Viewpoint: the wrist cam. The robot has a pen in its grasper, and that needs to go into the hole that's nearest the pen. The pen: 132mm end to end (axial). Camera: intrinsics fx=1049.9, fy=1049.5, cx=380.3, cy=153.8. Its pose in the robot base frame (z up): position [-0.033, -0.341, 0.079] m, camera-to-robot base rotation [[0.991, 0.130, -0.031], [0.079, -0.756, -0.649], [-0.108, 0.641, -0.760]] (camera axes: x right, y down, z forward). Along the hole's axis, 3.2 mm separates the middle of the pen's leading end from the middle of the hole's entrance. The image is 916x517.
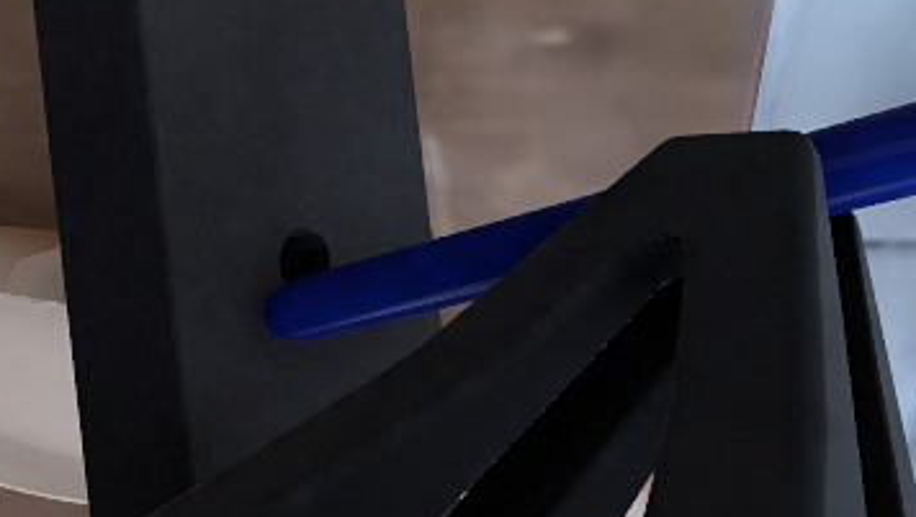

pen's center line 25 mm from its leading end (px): (441,272)

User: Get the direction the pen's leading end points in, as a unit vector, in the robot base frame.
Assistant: [-0.76, -0.63, -0.16]

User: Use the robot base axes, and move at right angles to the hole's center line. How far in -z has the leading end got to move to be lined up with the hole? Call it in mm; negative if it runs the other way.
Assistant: 8.7

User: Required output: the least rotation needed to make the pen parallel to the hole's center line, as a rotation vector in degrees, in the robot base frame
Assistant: [10, -12, 0]
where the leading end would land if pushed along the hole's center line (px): (264,314)

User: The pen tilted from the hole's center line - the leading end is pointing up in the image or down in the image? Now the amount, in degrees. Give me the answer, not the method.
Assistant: 12 degrees down
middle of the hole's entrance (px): (305,261)
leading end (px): (279,315)

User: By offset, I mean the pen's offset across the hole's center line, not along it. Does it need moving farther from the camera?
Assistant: Yes.

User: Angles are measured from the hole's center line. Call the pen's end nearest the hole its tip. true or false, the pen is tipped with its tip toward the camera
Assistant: true
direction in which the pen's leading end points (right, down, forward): [-0.79, 0.28, 0.55]

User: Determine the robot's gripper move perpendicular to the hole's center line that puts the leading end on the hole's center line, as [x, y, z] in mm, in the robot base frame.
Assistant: [3.8, 1.7, -8.7]
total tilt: 16 degrees
